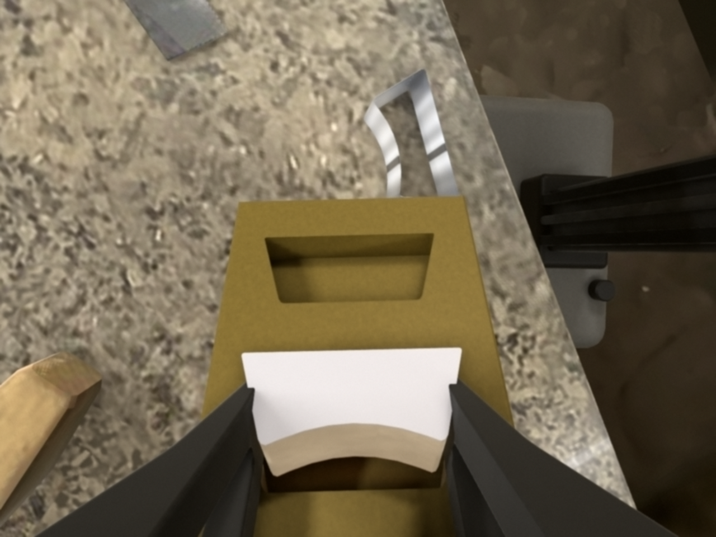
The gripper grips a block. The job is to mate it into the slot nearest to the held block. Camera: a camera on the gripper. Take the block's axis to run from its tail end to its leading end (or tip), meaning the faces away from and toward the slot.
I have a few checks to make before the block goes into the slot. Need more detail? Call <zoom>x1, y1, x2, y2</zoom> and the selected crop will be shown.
<zoom>210, 157, 590, 537</zoom>
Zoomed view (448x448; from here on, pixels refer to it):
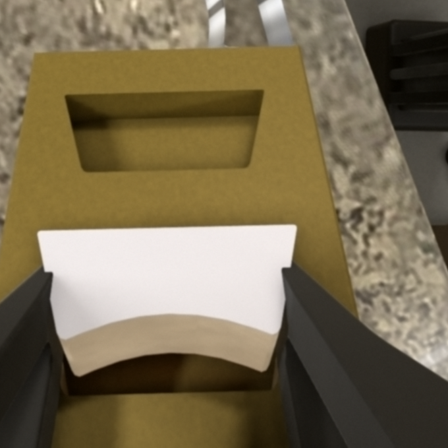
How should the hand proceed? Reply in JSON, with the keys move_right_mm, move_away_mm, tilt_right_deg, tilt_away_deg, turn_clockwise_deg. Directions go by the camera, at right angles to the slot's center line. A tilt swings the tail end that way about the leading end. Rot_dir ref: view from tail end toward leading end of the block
{"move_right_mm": -0.4, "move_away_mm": -0.8, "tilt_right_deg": 0, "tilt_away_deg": -2, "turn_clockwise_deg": 0}
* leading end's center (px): (169, 320)
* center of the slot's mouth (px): (168, 326)
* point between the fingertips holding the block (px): (168, 285)
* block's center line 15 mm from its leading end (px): (168, 286)
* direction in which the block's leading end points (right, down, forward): [0.01, 0.65, 0.76]
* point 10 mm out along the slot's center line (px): (166, 307)
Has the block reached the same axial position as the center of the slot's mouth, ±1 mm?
yes
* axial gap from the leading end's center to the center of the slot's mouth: 0.9 mm
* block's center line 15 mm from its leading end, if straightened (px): (167, 289)
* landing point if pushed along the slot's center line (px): (169, 322)
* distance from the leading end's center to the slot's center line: 0.9 mm
